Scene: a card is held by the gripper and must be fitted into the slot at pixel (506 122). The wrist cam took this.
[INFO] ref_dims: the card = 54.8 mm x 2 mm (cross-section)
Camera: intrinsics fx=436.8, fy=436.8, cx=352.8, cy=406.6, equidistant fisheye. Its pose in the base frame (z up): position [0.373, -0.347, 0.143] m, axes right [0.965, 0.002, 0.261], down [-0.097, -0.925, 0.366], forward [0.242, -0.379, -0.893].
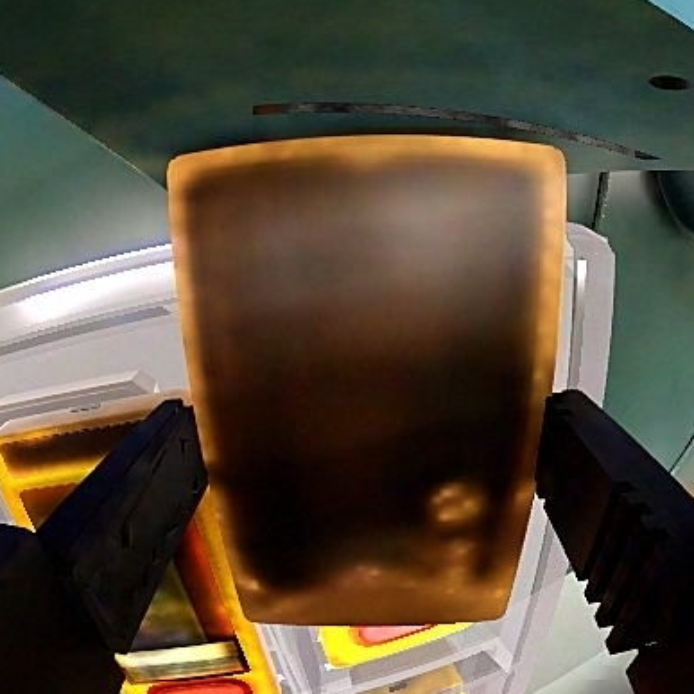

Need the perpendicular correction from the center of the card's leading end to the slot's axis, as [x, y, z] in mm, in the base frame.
[16.4, 0.9, 8.4]

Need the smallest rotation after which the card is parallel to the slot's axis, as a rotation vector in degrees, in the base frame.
[0, 0, 1]

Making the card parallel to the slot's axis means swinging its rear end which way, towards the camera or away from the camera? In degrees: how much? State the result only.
1 degree away

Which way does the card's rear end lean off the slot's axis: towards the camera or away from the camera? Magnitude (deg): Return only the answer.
1 degree towards

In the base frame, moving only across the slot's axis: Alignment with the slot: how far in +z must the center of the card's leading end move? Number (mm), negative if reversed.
8.4

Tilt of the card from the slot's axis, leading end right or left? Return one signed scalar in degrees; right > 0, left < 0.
1

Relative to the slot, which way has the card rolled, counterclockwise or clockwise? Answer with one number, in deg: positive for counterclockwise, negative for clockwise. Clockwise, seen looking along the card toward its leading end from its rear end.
17

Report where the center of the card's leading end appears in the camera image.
[365, 136]

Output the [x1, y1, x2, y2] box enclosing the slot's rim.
[280, 104, 651, 156]

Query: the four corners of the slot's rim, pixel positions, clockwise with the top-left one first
[283, 104], [651, 155], [635, 156], [280, 113]

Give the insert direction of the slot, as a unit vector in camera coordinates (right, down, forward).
[-0.05, -0.92, -0.39]

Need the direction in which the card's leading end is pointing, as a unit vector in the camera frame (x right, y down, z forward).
[-0.03, -0.92, -0.39]

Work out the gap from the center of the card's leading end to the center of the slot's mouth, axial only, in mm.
1.6

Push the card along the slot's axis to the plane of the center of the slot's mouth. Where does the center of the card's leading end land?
[364, 125]
